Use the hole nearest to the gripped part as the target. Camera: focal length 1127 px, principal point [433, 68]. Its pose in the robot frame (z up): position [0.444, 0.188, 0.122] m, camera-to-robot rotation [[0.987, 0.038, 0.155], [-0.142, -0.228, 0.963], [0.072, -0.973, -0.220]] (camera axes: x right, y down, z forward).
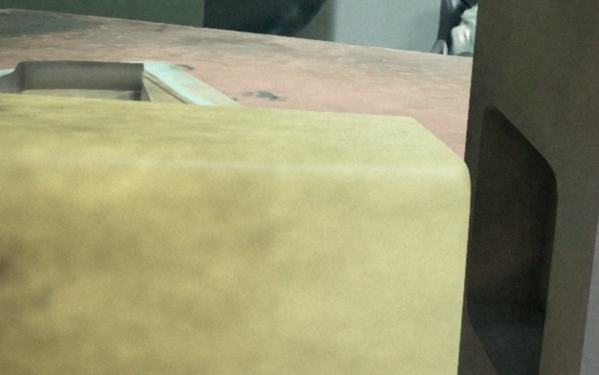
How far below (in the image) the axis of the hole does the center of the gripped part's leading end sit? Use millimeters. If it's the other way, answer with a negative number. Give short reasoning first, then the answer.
Leading end at [437, 259], hole at [506, 252]
Gap along the axis ≈ 11.6 mm
Pushed straight in, it lands at [513, 258]
Its miss has a component of 5.6 px down in the image
Scale that way ≈ 6.73 px/mm
Offset = 5.6 / 6.73 = 0.8 mm
Final answer: 0.8
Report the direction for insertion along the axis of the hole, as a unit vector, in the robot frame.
[1.00, 0.08, 0.00]
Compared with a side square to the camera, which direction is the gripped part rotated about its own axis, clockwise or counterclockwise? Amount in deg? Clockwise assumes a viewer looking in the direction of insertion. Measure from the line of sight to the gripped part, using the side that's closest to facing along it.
clockwise, 16°
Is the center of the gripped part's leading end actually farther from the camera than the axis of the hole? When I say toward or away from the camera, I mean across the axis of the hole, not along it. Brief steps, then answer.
Leading end at [437, 259], hole at [506, 252]
Gap along the axis ≈ 11.6 mm
Pushed straight in, it lands at [513, 258]
Its miss has a component of 6.7 px closer to the camera
Scale that way ≈ 1.99 px/mm
Offset = 6.7 / 1.99 = 3.4 mm
Final answer: no
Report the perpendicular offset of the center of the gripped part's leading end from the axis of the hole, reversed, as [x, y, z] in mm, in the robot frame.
[-0.3, 3.4, -0.5]
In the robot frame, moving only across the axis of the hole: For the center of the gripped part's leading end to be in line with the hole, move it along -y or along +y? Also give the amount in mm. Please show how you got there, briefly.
Move down in the image ≈ -0.8 mm, along [0.03, -0.39, -0.92]
Move farther from the camera ≈ 3.4 mm, along [-0.08, 0.92, -0.39]
y: -0.8 × -0.39 + 3.4 × 0.92 = 3.4 mm
Final answer: +y, 3.4 mm
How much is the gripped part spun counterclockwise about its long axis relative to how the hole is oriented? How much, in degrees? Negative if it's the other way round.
7
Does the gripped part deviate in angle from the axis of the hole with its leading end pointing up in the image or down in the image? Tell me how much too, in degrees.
down, 1°
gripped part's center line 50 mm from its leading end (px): [81, 258]
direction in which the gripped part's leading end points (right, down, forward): [0.97, 0.04, 0.23]
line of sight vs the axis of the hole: 73°
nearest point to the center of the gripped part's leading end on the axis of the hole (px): [432, 254]
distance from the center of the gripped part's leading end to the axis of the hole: 3.5 mm
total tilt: 1°
